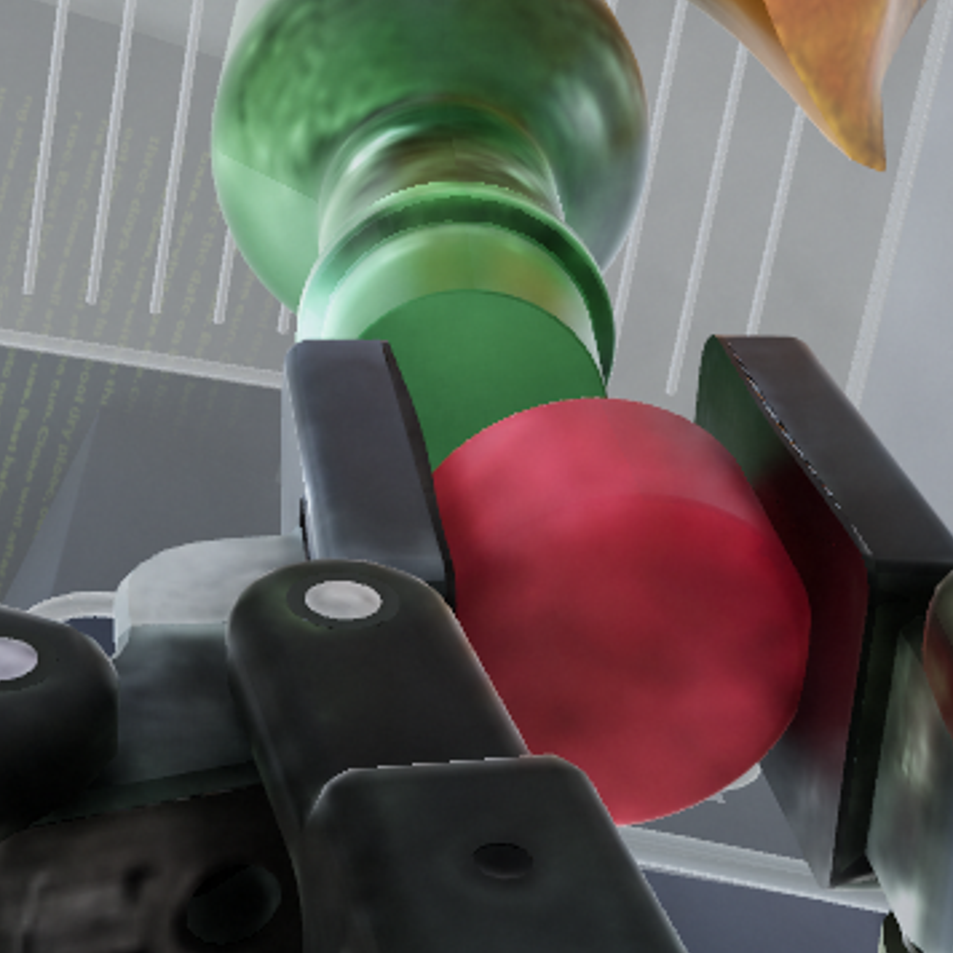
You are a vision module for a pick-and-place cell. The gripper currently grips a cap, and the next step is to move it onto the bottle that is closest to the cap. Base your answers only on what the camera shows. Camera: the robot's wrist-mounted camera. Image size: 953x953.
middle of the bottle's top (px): (466, 425)
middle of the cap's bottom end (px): (575, 558)
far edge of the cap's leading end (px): (598, 707)
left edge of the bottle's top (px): (325, 449)
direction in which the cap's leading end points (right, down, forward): [-0.02, -0.44, 0.90]
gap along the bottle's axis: 23.1 mm
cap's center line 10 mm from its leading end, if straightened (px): (589, 623)
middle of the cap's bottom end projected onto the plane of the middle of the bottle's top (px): (547, 434)
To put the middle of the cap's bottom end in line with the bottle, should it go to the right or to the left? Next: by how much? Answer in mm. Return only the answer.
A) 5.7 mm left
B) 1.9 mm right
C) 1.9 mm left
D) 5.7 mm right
A
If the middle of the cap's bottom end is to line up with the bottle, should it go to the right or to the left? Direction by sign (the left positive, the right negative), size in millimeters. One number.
5.7
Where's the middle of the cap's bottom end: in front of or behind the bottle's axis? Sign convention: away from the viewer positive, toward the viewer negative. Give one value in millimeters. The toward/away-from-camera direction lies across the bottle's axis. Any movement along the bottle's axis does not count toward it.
1.8
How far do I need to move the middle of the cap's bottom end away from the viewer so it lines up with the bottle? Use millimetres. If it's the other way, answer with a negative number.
-1.8
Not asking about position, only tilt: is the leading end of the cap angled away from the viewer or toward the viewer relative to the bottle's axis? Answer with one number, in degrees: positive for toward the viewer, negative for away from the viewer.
9
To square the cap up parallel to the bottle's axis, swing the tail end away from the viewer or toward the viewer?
toward
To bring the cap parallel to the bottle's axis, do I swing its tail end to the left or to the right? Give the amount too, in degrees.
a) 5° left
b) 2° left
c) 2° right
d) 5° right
a
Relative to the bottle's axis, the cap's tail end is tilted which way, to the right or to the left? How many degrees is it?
right, 5°
